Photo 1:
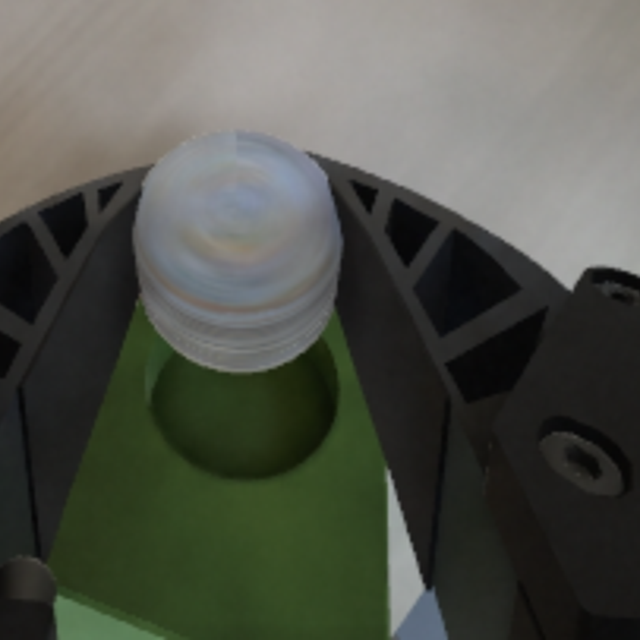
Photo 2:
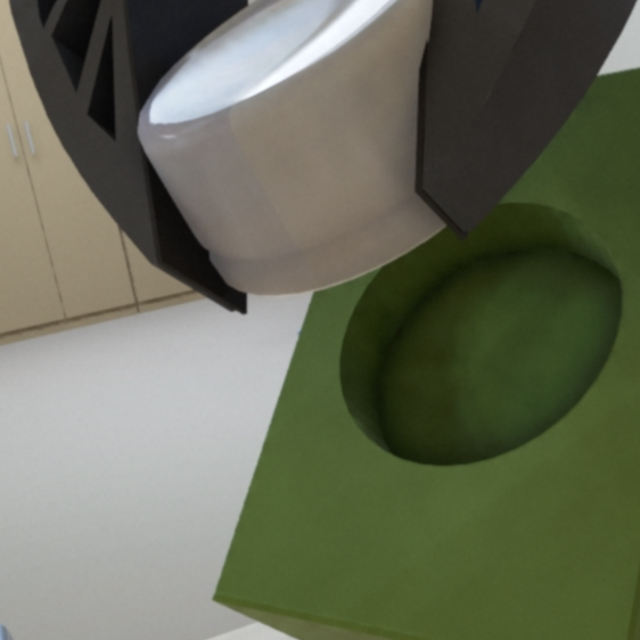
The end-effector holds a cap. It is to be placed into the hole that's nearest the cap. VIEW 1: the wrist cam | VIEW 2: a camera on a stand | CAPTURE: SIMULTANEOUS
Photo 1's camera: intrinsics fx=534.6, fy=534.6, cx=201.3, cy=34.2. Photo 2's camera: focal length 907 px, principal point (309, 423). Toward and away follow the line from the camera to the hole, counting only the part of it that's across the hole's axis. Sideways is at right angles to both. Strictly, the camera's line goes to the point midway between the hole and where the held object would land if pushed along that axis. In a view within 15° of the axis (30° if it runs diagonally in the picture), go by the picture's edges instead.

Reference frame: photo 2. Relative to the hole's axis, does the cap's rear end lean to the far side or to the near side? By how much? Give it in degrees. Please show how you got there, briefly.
If it were straight, the cap would be seen about 51° from end-on
It's seen about 66° from end-on
Its rear end leans 66 - 51 = 15° to the far side, so its leading end points to the near side
Final answer: 15° to the far side

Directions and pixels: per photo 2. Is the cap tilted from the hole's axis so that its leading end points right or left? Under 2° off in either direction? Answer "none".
left

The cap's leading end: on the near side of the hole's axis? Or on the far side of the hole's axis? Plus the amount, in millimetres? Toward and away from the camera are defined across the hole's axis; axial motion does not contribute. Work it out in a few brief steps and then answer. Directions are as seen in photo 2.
Photo 2: leading end at (363, 185), hole at (469, 327)
Photo 1: leading end at (237, 263), hole at (240, 370)
Let g be the gap along the axis, d the offset away from photo 2's camera, and s the offset to the right in photo 2
s ≈ 0.7 mm
In photo 2 it looks 21.5 mm out along the axis: 0.64 g + 0.77 d = 21.5
In photo 1 it looks 18.9 mm out along the axis: 0.58 g - 0.69 d - 0.42 s = 18.9
Solving: g = 33.3 mm, d = 0.2 mm
Final answer: 0.2 mm to the far side
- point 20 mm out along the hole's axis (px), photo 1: (240, 307)
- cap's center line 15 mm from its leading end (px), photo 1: (236, 224)
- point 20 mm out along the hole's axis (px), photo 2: (408, 251)
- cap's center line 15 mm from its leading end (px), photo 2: (304, 75)
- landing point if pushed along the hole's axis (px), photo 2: (472, 323)
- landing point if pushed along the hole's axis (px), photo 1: (238, 372)

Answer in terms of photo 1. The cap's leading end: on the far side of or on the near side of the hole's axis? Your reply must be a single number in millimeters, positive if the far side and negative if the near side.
-0.6

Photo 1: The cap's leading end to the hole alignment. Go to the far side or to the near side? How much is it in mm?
0.6 mm to the far side
